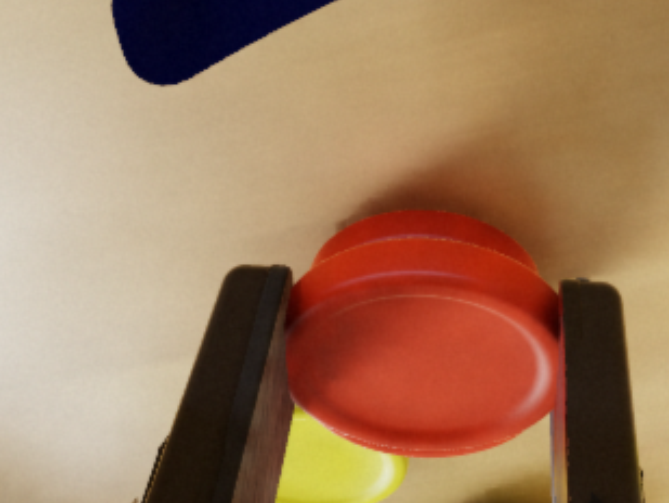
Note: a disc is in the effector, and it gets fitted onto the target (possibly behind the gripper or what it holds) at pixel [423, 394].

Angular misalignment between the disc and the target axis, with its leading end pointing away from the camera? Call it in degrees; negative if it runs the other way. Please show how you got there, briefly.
Leading end at (427, 329)
10 mm back along its center line: (420, 411)
If it were straight, that would be at (420, 411)
The difference has a component of 0.0 px closer to the camera
At about 5.43 px/mm, that's 0.0 / 5.43 = 0.0 mm
Its back end leans asin(0.0 / 10) = 0° that way
Final answer: 0

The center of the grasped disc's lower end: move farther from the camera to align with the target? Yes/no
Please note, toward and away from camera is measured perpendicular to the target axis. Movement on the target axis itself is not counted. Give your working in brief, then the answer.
Leading end at (427, 329), target at (423, 394)
Gap along the axis ≈ 4.3 mm
Pushed straight on, it lands at (429, 297)
Its miss has a component of 97.3 px closer to the camera
Scale that way ≈ 5.0 px/mm
Offset = 97.3 / 5.0 = 19.5 mm
Final answer: Yes
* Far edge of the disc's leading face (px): (420, 409)
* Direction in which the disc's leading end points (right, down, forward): [0.00, -0.64, 0.77]
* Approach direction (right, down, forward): [0.00, -0.64, 0.77]
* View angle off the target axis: 58°
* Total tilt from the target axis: 0°
